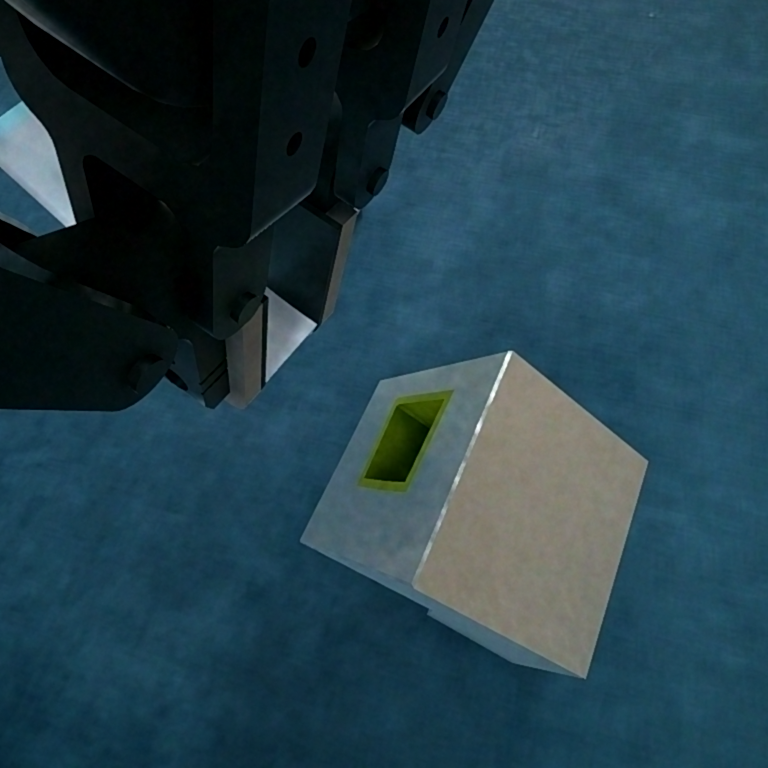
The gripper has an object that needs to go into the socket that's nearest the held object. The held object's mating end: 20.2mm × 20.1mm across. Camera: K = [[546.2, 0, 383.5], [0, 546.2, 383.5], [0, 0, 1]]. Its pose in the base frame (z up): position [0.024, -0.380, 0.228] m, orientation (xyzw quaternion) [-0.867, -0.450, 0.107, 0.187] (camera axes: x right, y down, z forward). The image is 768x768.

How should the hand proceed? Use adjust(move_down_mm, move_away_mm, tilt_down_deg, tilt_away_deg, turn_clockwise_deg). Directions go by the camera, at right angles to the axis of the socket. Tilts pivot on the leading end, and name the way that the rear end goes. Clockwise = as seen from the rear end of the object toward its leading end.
adjust(-0.1, -0.3, 9, -6, -10)
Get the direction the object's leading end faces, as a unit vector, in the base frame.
[0.80, 0.27, -0.53]
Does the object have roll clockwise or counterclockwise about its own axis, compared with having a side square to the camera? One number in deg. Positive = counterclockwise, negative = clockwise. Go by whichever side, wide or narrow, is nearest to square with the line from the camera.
9
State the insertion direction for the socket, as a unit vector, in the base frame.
[0.70, 0.43, -0.57]
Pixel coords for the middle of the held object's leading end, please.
(284, 364)
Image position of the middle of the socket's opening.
(400, 440)
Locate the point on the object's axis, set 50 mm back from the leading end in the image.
(111, 204)
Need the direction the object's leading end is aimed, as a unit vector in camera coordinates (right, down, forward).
[0.69, 0.67, 0.26]
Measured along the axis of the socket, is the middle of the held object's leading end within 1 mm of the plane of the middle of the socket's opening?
No
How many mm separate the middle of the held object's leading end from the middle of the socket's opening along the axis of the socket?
36.5 mm
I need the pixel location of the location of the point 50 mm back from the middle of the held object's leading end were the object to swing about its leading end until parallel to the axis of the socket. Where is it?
(80, 231)
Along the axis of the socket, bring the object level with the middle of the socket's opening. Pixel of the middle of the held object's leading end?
(400, 440)
